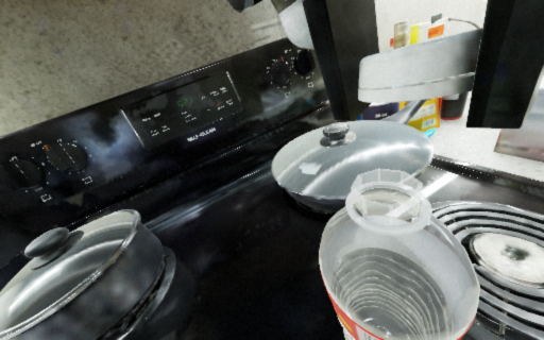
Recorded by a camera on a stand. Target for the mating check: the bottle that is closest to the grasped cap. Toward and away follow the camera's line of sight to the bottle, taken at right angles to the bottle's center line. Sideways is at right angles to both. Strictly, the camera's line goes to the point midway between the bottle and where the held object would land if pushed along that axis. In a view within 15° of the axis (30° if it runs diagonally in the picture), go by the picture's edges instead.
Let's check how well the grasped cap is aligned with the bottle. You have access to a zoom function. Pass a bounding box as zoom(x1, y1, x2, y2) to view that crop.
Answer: zoom(270, 0, 510, 240)
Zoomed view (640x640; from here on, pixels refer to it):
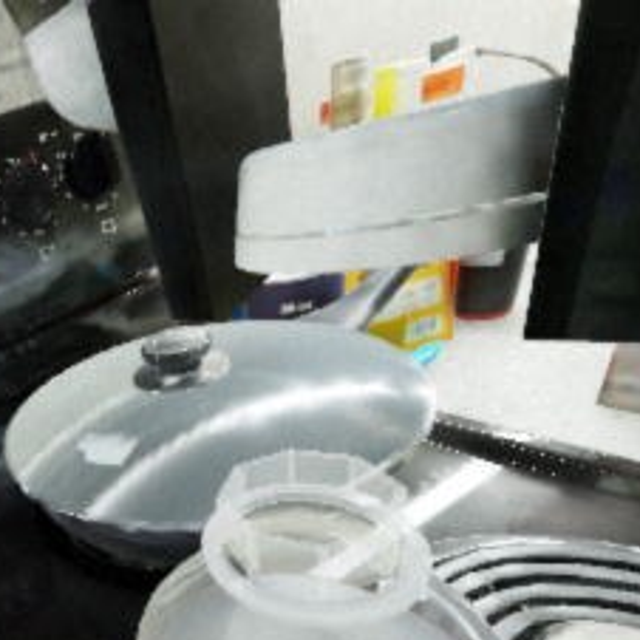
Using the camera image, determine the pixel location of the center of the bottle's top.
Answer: (306,493)
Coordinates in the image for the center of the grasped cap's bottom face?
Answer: (384,244)
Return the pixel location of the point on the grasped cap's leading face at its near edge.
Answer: (395,268)
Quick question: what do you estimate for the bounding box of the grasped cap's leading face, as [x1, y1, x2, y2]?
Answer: [235, 213, 592, 276]
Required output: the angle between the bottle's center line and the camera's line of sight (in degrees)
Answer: 51°
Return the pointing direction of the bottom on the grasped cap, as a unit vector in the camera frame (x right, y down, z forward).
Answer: [0.21, 0.89, 0.41]
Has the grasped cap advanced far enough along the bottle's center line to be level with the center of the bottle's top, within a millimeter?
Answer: No
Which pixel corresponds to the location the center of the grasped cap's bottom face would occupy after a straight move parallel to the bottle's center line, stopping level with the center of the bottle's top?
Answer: (366,480)
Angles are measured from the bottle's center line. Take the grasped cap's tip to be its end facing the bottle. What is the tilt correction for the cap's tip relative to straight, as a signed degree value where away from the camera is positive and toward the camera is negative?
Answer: +8°
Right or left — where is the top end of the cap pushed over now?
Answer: It is pushed over to the right.
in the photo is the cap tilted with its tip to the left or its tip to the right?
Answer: left
